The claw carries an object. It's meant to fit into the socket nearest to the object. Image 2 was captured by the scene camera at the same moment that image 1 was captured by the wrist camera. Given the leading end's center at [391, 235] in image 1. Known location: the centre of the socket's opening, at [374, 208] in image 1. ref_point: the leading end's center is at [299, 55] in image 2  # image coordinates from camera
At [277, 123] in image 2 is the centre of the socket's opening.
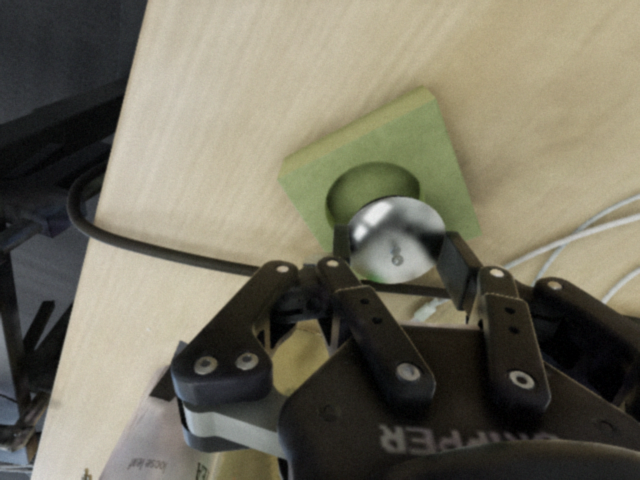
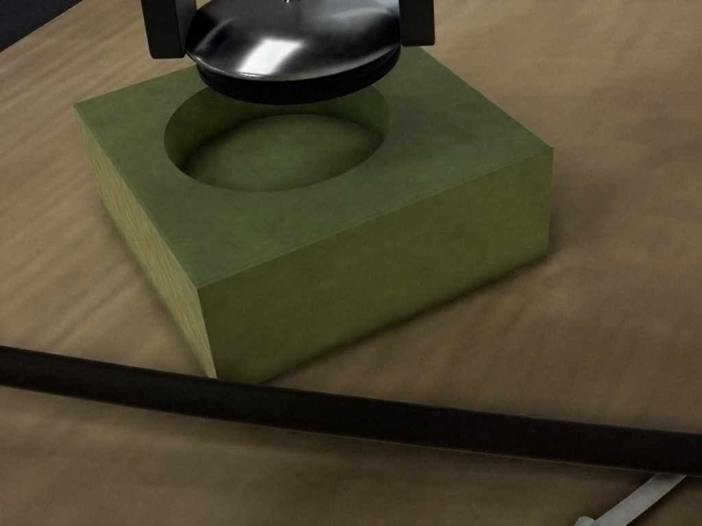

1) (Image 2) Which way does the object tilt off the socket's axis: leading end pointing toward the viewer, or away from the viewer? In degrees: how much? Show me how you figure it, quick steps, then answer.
If it were straight, the object would be seen about 61° from end-on
It's seen about 64° from end-on
Its back end leans 64 - 61 = 3° away from the viewer, so its leading end points toward the viewer
So: 3° toward
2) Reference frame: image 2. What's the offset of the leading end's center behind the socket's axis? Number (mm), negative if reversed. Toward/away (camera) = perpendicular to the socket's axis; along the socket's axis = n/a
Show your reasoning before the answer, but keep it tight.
Image 2: leading end at [299, 55], socket at [277, 123]
Image 1: leading end at [391, 235], socket at [374, 208]
Let g be the gap along the axis, d the offset away from image 2's camera, and s the offset to the right in image 2
s ≈ 7.1 mm
In image 2 it looks 14.5 mm out along the axis: 0.85 g + 0.53 d - 0.01 s = 14.5
In image 1 it looks 15.3 mm out along the axis: 0.5 g - 0.86 d + 0.1 s = 15.3
Solving: g = 20.3 mm, d = -5.1 mm
So: -5.1
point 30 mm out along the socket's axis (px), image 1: [379, 238]
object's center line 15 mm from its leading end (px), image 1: [395, 252]
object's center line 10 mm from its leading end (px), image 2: [294, 13]
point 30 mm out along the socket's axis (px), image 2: [261, 9]
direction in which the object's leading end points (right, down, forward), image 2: [0.07, 0.79, 0.61]
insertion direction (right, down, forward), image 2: [0.08, 0.76, 0.64]
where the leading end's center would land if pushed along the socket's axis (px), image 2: [308, 131]
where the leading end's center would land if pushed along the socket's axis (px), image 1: [387, 215]
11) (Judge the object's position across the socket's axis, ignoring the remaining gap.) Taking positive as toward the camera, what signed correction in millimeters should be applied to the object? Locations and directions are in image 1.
+6.1 mm
